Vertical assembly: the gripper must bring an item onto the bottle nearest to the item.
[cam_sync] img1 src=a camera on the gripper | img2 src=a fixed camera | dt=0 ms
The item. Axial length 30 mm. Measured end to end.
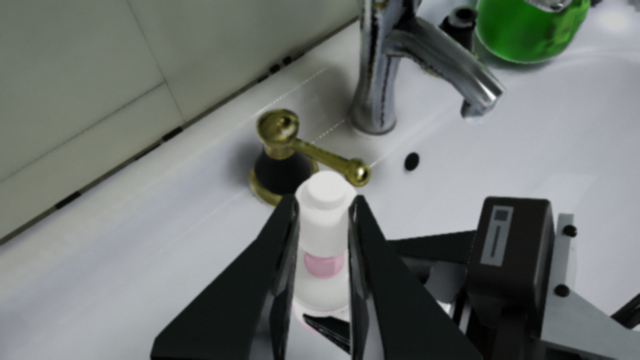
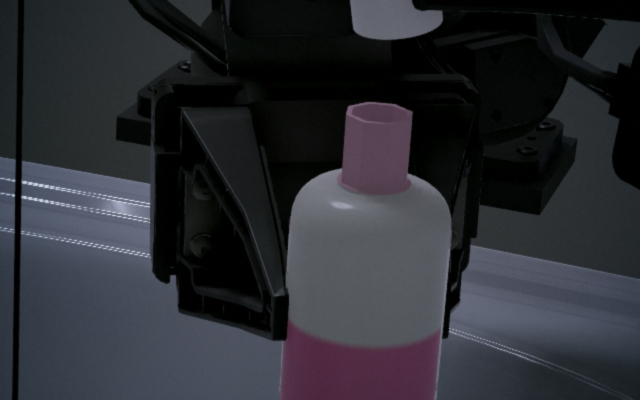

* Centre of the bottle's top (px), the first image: x=323, y=244
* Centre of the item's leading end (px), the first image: x=324, y=231
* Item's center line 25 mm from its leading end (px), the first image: x=326, y=192
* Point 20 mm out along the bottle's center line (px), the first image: x=323, y=227
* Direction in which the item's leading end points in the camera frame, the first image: [-0.01, 0.64, 0.76]
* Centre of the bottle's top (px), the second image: x=380, y=113
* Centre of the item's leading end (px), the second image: x=397, y=22
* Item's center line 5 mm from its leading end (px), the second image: x=396, y=5
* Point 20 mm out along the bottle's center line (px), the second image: x=386, y=40
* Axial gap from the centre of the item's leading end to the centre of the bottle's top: 24.3 mm
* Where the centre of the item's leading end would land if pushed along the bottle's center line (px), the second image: x=390, y=110
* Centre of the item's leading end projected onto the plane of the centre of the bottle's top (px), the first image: x=325, y=252
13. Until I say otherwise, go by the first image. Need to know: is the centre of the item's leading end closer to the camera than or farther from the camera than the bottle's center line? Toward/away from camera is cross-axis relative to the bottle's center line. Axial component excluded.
Closer
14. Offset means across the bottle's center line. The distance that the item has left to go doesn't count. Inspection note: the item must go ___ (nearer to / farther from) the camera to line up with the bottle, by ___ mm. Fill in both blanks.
Farther from, 3.8 mm
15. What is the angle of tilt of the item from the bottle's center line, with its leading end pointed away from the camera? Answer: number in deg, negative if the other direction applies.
-11
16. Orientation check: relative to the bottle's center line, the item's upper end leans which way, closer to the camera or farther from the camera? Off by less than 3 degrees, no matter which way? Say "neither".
Farther
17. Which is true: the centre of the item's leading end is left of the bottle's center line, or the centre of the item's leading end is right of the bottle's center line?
Right
